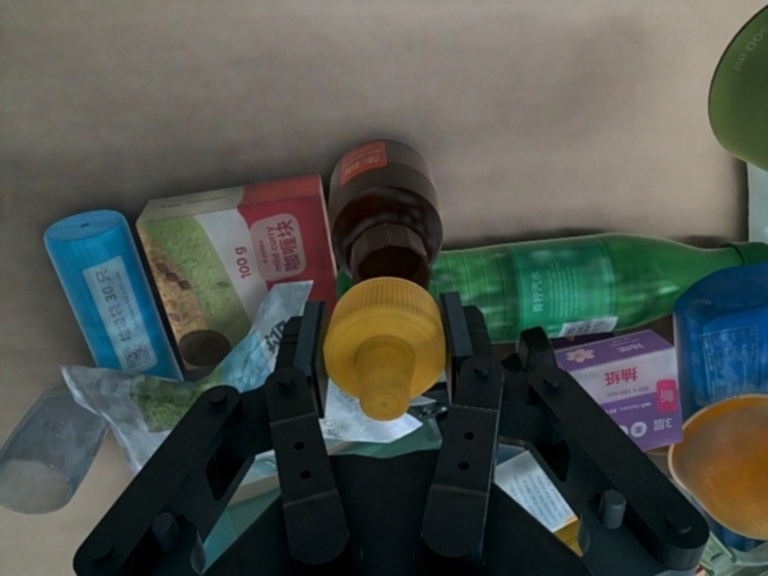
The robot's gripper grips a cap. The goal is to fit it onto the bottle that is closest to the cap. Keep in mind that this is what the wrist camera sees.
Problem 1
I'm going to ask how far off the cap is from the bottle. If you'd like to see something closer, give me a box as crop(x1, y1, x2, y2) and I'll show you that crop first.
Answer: crop(240, 110, 540, 410)
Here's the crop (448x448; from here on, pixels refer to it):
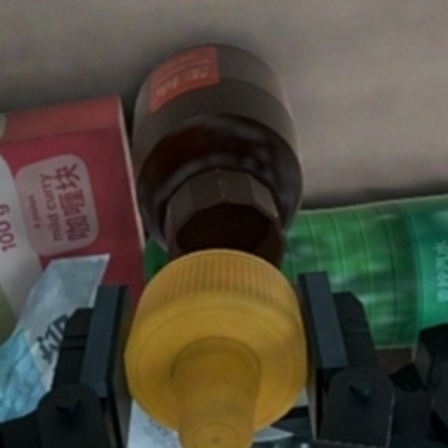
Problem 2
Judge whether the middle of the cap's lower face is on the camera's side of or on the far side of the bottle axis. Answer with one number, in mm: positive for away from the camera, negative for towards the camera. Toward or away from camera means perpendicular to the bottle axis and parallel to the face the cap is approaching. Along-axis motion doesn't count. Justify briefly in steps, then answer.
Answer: Leading end at (218, 315), bottle at (227, 250)
Gap along the axis ≈ 49.6 mm
Pushed straight on, it lands at (201, 217)
Its miss has a component of 37.3 px towards the camera
Scale that way ≈ 2.99 px/mm
Offset = 37.3 / 2.99 = 12.5 mm
Answer: -12.5
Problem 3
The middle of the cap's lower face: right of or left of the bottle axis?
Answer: left
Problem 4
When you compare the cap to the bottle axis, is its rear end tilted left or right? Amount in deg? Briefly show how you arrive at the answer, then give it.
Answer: Leading end at (218, 315)
30 mm back along its center line: (221, 398)
If it were straight, that would be at (232, 396)
The difference has a component of 11.2 px left
At about 4.75 px/mm, that's 11.2 / 4.75 = 2.4 mm
Its rear end leans asin(2.4 / 30) = 5° that way, so its leading end points right
Answer: 5° left
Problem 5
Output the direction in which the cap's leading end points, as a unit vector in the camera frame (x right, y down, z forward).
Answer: [-0.02, -0.53, 0.85]
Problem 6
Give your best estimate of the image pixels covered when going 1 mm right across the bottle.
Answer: 3.4
